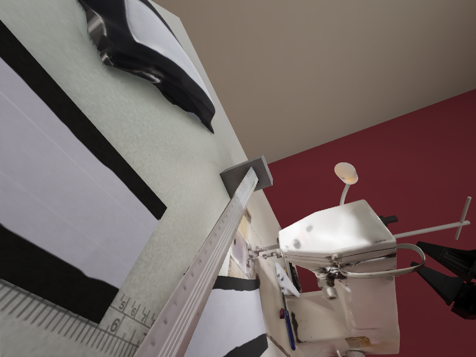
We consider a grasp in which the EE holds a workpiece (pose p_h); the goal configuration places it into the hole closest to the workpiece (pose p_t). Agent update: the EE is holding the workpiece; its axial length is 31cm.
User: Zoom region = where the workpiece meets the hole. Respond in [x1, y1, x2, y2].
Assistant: [200, 120, 300, 220]
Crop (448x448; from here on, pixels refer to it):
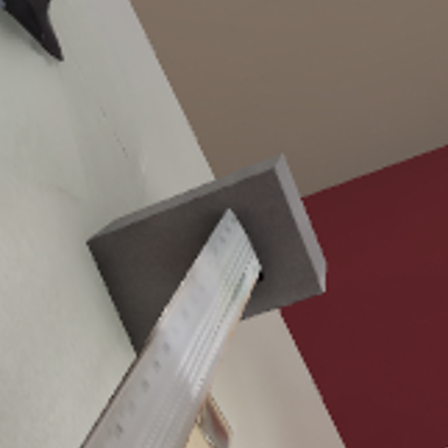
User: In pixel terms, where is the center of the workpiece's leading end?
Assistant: x=245, y=239
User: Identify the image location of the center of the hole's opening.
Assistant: x=246, y=246
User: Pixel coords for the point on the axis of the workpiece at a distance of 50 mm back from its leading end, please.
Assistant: x=217, y=294
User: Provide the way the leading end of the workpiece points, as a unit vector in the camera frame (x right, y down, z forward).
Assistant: [0.28, -0.41, 0.87]
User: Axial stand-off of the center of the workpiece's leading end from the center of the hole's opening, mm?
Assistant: Unclear from this far: about 0 to 24 mm. A closer look would settle it.
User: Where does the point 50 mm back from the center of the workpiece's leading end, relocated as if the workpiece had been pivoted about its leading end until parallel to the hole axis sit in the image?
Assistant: x=228, y=272
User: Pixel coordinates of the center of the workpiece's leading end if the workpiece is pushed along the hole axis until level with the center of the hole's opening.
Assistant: x=246, y=237
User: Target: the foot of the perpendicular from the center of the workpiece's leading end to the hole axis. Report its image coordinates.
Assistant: x=245, y=248
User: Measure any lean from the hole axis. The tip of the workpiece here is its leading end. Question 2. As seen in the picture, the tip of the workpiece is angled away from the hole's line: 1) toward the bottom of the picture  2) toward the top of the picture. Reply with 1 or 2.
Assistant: 2
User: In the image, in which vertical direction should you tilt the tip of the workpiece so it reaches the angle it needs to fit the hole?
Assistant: Down
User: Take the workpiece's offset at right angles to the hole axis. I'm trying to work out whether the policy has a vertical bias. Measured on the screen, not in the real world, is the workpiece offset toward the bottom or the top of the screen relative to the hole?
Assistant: Top
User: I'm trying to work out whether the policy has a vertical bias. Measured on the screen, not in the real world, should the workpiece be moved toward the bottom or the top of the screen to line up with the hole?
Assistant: Bottom
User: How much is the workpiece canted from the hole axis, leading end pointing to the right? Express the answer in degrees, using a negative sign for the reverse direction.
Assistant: 4
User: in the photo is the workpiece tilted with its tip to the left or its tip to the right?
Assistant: right
